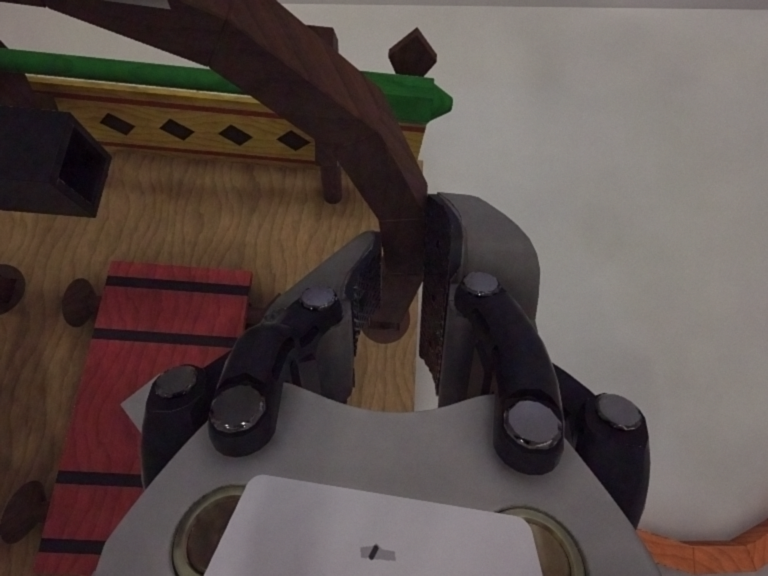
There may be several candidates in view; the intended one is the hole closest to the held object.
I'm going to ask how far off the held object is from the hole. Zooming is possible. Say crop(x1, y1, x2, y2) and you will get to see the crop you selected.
crop(350, 260, 450, 360)
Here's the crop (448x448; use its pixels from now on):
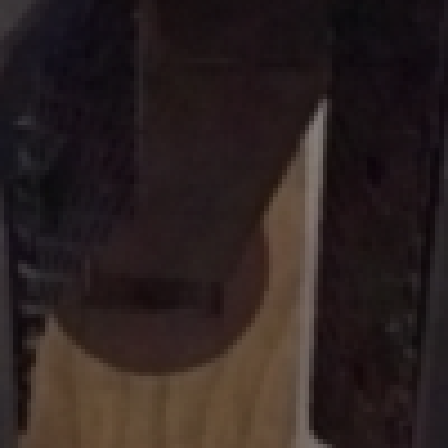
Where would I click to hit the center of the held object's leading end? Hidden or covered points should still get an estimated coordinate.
(162, 240)
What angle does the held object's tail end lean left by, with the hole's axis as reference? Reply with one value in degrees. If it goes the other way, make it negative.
-1
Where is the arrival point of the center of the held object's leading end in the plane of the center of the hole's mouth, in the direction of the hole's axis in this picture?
(151, 271)
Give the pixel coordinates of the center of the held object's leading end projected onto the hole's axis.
(165, 227)
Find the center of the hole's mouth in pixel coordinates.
(154, 259)
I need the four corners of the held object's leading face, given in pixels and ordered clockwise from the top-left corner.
(105, 194), (224, 204), (220, 286), (99, 275)
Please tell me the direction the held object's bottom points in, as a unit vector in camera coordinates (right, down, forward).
[-0.10, 0.35, 0.93]
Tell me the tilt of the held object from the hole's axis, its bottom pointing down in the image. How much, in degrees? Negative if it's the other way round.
+4
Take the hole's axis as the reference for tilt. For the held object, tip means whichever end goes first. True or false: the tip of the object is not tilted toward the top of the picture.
True
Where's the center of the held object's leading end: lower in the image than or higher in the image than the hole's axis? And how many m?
lower, 0.0015 m
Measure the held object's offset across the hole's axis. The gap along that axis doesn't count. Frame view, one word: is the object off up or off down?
down
